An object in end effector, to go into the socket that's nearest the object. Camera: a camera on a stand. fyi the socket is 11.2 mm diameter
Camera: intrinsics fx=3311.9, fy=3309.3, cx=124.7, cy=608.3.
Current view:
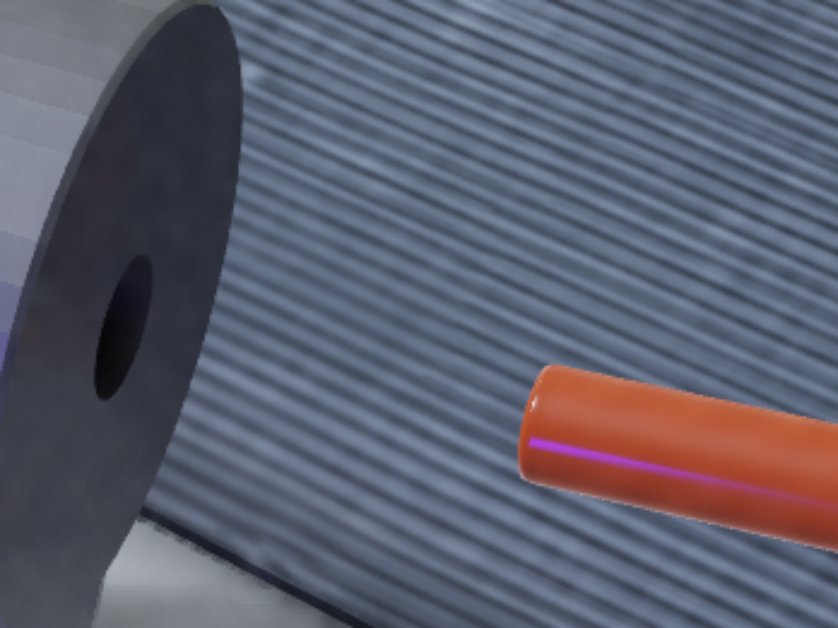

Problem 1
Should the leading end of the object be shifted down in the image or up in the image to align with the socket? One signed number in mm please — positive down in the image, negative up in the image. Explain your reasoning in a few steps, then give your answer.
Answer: Leading end at (537, 422), socket at (124, 327)
Gap along the axis ≈ 31.4 mm
Pushed straight in, it lands at (124, 301)
Its miss has a component of 24.7 px up in the image
Scale that way ≈ 13.77 px/mm
Offset = 24.7 / 13.77 = 1.8 mm
=> 1.8
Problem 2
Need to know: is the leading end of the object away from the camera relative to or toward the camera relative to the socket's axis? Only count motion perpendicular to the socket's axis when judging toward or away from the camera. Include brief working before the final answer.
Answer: Leading end at (537, 422), socket at (124, 327)
Gap along the axis ≈ 31.4 mm
Pushed straight in, it lands at (124, 301)
Its miss has a component of 6.7 px toward the camera
Scale that way ≈ 3.7 px/mm
Offset = 6.7 / 3.7 = 1.8 mm
=> Toward
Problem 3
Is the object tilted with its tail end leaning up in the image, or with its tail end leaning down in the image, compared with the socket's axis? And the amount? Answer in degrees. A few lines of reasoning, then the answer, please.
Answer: Leading end at (537, 422)
10 mm back along its center line: (675, 452)
If it were straight, that would be at (675, 462)
The difference has a component of 9.7 px up in the image
At about 14.47 px/mm, that's 9.7 / 14.47 = 0.7 mm
Its tail end leans asin(0.7 / 10) = 4° that way, so its leading end points down in the image
=> 4° up
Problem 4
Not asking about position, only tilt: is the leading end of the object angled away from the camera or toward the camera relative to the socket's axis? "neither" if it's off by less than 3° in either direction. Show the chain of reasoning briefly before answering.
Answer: Leading end at (537, 422)
10 mm back along its center line: (675, 452)
If it were straight, that would be at (675, 462)
The difference has a component of 1.7 px toward the camera
At about 1.49 px/mm, that's 1.7 / 1.49 = 1.1 mm
Its tail end leans asin(1.1 / 10) = 6° that way, so its leading end points away from the camera
=> Away
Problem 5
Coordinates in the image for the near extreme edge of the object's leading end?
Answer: (522, 418)
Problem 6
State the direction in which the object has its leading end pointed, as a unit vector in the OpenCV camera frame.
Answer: [-0.91, -0.23, 0.36]
